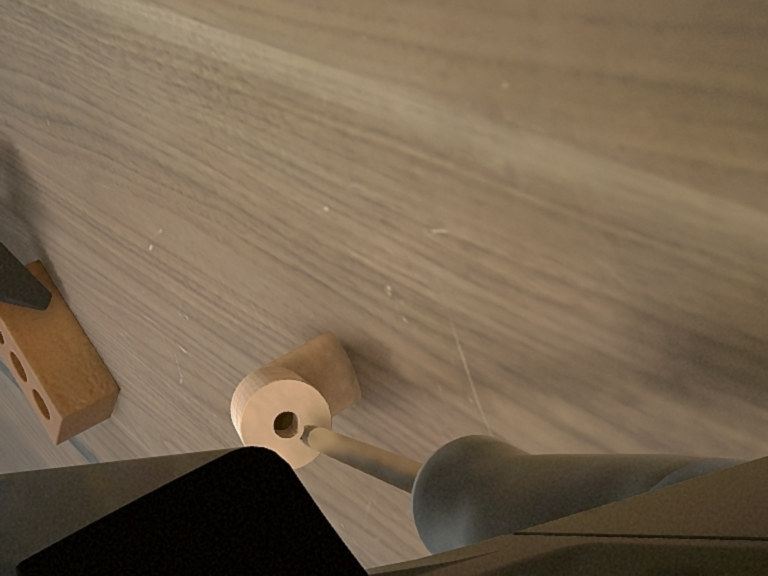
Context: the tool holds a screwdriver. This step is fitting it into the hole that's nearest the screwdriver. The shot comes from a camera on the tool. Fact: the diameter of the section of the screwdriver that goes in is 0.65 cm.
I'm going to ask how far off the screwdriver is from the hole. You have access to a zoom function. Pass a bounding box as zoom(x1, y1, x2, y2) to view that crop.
zoom(250, 370, 360, 480)
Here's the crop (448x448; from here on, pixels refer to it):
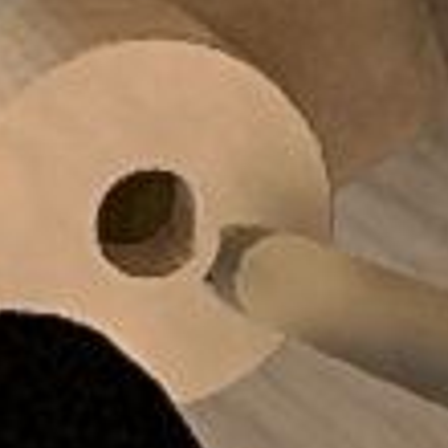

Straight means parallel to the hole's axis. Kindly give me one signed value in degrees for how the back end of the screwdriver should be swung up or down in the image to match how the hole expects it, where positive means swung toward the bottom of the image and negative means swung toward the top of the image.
+4°

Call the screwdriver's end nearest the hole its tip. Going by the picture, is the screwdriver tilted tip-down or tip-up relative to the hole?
tip-down

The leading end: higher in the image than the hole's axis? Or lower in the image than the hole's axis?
lower

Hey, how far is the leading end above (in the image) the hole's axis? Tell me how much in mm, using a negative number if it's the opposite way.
-2.7

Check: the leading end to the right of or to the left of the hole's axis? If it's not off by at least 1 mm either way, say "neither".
right

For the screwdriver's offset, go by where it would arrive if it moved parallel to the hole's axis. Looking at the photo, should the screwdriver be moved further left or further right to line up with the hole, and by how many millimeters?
Further left, 5.7 mm

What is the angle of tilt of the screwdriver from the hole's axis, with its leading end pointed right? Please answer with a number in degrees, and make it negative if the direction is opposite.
-5

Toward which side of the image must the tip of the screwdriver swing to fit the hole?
Right
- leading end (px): (230, 260)
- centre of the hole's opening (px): (150, 223)
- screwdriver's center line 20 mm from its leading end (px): (307, 291)
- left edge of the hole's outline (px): (94, 226)
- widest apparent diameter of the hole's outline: 113 px
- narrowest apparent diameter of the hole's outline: 107 px
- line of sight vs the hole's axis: 14°
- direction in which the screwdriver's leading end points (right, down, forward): [-0.35, 0.05, 0.94]

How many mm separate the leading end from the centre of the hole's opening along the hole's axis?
Hard to tell when looking along the axis: probably 0 to 8 mm. A look from the side would settle it.
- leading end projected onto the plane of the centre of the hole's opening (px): (226, 256)
